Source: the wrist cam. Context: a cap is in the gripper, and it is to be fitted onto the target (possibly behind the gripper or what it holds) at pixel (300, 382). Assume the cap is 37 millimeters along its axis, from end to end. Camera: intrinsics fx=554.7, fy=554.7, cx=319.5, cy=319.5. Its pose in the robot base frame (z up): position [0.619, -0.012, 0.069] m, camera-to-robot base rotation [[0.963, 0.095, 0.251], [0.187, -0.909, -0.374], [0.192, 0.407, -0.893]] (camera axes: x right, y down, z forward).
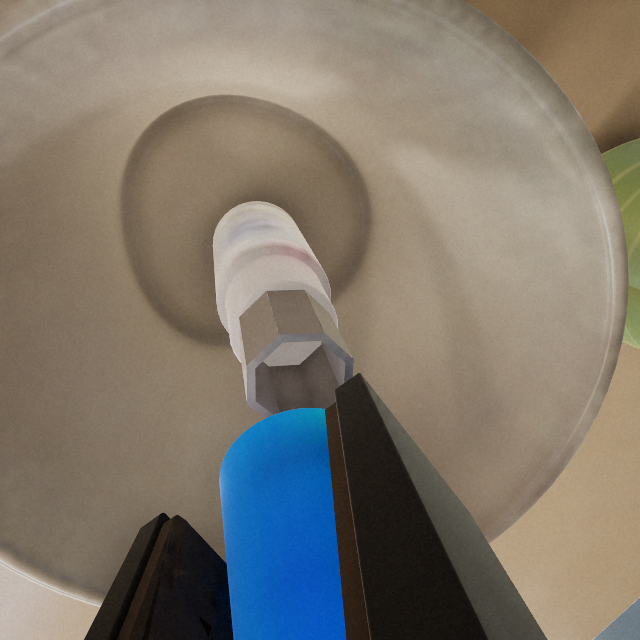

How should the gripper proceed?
Tilt the cap's rear end 5° to the near side, pivoting on its leading end. Shift the cap 0.004 m right and 0.008 m to the near side. Then slide it straight on.
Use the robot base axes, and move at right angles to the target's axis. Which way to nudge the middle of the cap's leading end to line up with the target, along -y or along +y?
+y
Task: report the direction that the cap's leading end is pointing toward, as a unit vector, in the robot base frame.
[-0.05, 0.08, -1.00]
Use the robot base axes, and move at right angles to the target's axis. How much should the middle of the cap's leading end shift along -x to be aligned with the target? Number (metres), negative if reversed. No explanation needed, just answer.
-0.001
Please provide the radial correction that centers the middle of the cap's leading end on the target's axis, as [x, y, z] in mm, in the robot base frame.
[0.5, 9.3, 0.0]
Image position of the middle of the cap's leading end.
(298, 469)
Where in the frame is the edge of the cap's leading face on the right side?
(372, 446)
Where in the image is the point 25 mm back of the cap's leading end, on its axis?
(338, 623)
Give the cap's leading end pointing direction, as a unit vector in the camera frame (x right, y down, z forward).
[-0.22, -0.48, 0.85]
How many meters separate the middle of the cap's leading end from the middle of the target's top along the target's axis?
0.011 m
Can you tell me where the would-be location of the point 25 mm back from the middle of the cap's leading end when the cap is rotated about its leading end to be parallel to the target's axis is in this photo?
(332, 611)
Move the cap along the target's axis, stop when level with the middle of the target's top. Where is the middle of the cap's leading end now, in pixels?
(288, 428)
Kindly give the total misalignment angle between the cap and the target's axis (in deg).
5°
